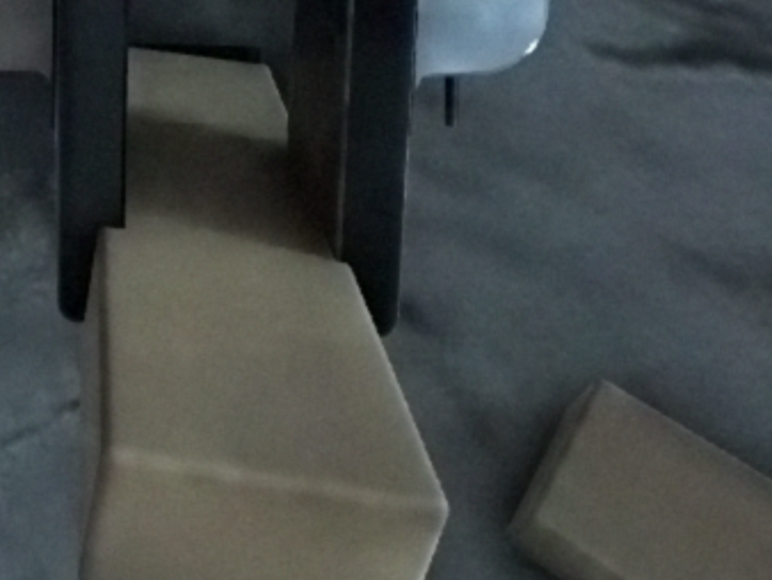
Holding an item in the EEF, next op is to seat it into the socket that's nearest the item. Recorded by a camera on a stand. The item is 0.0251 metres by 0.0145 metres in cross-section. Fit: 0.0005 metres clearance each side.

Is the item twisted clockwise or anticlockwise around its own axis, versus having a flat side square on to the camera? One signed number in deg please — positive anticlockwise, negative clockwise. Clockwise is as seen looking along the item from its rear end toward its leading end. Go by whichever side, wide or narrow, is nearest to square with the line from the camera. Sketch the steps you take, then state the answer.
Across its leading end, its midline runs from (89, 84) to (259, 107)
Square to the camera, that would run from (90, 109) to (260, 82)
So it's rolled about 19° clockwise
=> -19
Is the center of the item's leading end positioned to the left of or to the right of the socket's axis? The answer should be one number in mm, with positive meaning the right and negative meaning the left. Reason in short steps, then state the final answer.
Leading end at (173, 96), socket at (169, 91)
Gap along the axis ≈ 1.7 mm
Pushed straight in, it lands at (174, 91)
Its miss has a component of 4.6 px to the right
Scale that way ≈ 6.81 px/mm
Offset = 4.6 / 6.81 = 0.7 mm
=> 0.7
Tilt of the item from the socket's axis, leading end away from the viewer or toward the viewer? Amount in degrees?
toward, 1 deg
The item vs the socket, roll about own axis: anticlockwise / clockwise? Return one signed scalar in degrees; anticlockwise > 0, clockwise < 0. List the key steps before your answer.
Across its leading end, its midline runs from (89, 84) to (259, 107)
Matched to the socket, that would run from (88, 96) to (260, 95)
So it's rolled about 9° clockwise
=> -9
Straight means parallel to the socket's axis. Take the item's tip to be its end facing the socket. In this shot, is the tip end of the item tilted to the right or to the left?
It's tilted to the left.
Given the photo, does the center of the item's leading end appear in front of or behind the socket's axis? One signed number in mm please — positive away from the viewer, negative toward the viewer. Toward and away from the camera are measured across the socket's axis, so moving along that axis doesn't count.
-0.1
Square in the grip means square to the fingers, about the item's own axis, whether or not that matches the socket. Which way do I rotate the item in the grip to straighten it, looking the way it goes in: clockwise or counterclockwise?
counterclockwise
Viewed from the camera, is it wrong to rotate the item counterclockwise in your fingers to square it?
No
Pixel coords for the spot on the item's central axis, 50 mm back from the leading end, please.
(214, 323)
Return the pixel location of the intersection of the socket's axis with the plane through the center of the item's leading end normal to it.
(169, 96)
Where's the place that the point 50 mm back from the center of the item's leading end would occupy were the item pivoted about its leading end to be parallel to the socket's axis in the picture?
(158, 312)
